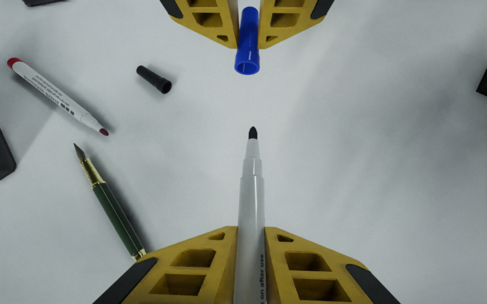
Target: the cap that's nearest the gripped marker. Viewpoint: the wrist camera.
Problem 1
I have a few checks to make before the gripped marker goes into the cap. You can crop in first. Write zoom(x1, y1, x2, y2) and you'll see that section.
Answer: zoom(160, 40, 330, 210)
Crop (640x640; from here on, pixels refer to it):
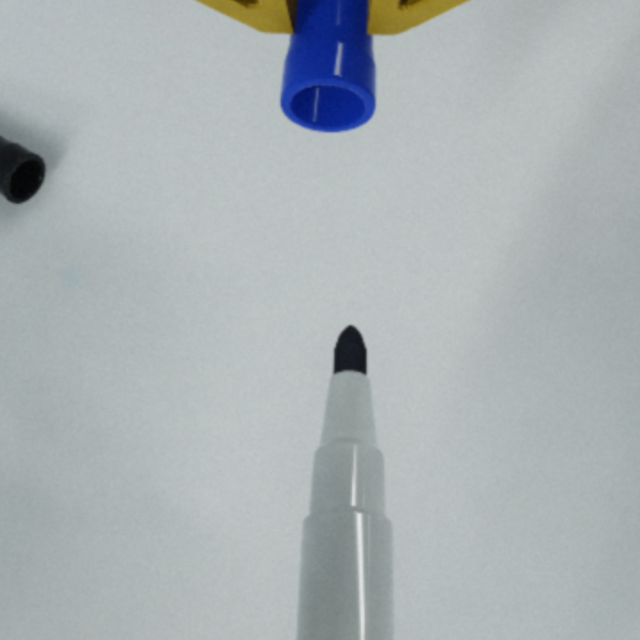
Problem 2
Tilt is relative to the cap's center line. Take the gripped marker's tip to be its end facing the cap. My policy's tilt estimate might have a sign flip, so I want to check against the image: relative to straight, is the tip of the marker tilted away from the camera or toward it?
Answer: The tip is tilted away from the camera.
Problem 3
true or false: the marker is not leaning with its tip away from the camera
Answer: false
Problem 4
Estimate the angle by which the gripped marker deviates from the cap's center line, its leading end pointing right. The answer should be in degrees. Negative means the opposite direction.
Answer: -1
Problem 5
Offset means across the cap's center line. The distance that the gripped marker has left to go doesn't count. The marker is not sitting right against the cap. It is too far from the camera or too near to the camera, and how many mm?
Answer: Too far from the camera, by 2.3 mm.
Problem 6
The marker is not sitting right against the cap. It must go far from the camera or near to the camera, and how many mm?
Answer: Near to the camera, by 2.3 mm.
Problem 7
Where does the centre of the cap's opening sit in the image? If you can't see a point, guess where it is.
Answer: (327, 107)
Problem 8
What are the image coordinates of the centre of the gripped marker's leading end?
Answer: (350, 327)
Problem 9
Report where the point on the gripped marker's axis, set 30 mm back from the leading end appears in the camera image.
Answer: (347, 531)
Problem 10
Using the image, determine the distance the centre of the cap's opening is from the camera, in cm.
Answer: 12.8 cm
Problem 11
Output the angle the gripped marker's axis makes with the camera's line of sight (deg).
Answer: 57 degrees
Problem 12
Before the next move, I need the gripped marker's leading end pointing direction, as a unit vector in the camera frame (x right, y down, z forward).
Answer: [0.04, -0.89, 0.45]
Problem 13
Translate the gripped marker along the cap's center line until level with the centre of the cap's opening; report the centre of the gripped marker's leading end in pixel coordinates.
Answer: (361, 118)
